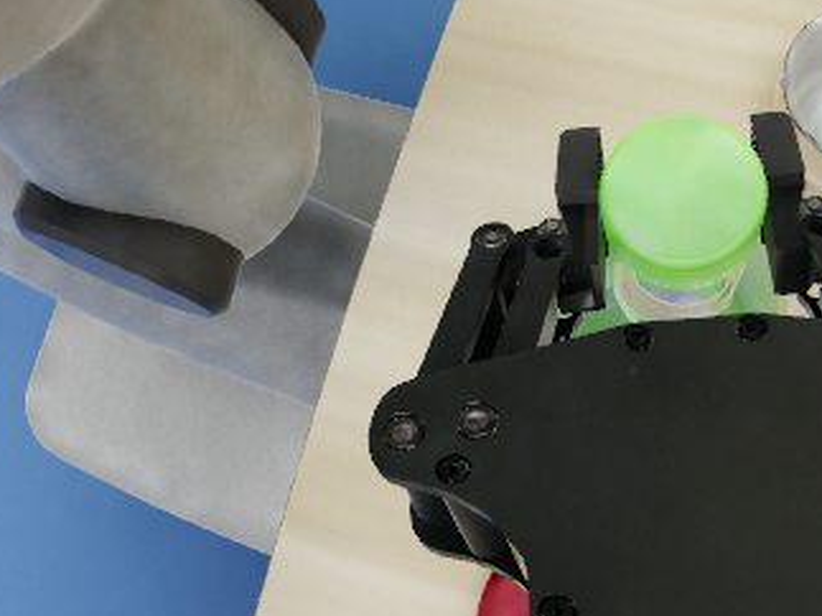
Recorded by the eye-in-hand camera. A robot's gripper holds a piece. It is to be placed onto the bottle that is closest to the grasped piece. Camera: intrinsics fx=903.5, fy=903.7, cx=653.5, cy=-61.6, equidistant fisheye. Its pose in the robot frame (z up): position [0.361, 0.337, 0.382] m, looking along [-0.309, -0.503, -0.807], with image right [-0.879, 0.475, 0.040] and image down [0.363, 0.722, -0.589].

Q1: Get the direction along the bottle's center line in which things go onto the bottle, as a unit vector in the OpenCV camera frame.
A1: [-0.04, 0.59, 0.81]
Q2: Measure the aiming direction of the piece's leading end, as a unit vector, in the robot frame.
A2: [-0.09, 0.01, -1.00]
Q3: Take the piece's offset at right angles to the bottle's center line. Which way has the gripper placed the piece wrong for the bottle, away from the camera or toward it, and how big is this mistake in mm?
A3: Away from the camera, 4.8 mm.
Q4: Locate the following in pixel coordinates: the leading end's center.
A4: (682, 216)
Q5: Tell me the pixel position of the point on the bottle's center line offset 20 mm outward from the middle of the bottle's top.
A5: (691, 220)
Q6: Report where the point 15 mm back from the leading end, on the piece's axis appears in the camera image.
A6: (681, 192)
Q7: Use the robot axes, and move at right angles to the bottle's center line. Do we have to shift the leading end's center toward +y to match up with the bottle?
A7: Yes
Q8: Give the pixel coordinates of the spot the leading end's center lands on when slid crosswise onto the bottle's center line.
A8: (686, 240)
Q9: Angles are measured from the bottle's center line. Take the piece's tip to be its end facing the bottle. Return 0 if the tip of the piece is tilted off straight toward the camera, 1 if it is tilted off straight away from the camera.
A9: 1
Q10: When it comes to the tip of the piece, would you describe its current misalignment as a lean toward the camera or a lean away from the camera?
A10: Away
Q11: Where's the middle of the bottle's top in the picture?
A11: (683, 251)
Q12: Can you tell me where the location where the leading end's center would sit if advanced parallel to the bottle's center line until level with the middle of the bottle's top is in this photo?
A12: (679, 228)
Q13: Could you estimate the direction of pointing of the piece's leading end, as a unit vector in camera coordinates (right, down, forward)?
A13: [0.05, 0.56, 0.83]
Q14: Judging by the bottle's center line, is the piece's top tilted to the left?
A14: Yes
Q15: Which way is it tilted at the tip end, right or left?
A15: right
